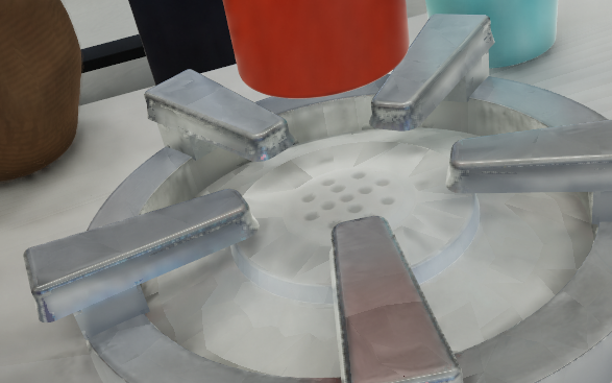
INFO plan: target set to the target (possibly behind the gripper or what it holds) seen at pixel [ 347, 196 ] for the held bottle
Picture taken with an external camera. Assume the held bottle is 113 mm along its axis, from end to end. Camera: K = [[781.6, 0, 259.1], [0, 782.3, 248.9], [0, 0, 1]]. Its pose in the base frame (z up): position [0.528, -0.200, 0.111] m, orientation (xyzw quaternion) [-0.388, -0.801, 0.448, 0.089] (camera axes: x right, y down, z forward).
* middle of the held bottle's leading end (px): (323, 58)
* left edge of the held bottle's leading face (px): (239, 74)
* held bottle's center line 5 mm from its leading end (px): (319, 36)
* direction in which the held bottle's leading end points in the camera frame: [0.19, 0.77, 0.61]
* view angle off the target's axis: 56.8°
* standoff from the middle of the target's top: 31.4 mm
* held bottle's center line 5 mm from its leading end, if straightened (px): (319, 36)
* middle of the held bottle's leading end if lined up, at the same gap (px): (325, 68)
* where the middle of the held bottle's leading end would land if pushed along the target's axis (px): (344, 184)
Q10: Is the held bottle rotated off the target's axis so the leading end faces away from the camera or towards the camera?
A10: away
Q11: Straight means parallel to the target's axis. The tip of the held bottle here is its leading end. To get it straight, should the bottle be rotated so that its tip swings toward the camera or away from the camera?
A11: Toward the camera
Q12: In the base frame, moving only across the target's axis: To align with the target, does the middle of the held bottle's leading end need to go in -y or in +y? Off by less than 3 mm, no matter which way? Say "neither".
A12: +y
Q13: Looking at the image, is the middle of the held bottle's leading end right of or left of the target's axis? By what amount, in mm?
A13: left, 0.2 mm
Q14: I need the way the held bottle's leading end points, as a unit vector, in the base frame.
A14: [-0.01, -0.03, -1.00]
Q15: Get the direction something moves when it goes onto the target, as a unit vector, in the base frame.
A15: [0.00, 0.00, -1.00]
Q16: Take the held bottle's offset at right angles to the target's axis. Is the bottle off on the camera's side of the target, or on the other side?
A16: the other side
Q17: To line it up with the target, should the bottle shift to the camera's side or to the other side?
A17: the camera's side
